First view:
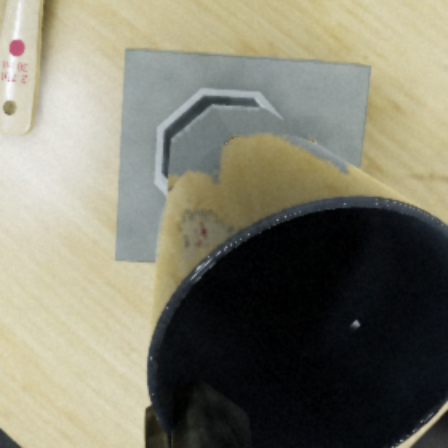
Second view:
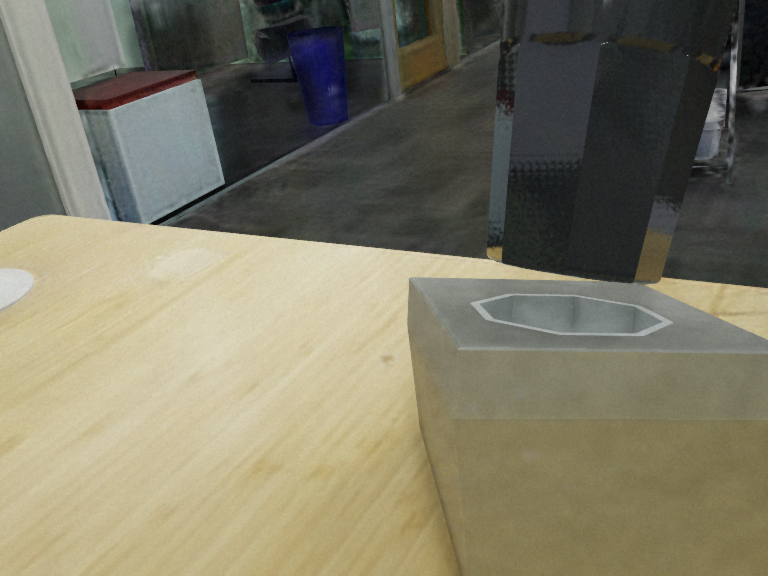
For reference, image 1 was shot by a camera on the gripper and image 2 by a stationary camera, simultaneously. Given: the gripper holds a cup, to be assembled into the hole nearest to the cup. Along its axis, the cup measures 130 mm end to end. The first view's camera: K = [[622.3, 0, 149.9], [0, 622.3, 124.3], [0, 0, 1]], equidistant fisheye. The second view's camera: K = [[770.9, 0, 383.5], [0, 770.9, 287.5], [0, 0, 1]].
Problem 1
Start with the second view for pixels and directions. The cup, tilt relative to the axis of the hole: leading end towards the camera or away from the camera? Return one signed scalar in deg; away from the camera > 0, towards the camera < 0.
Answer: -5
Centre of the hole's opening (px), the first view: (225, 159)
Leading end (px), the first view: (230, 165)
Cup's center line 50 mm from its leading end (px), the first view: (257, 215)
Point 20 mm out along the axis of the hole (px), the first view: (231, 170)
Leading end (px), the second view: (570, 271)
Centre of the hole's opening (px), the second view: (568, 312)
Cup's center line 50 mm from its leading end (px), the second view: (596, 111)
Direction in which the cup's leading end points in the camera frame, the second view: [-0.13, 0.98, 0.12]
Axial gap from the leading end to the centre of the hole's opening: 13.3 mm
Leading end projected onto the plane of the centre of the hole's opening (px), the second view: (566, 312)
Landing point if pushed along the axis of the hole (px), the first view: (227, 158)
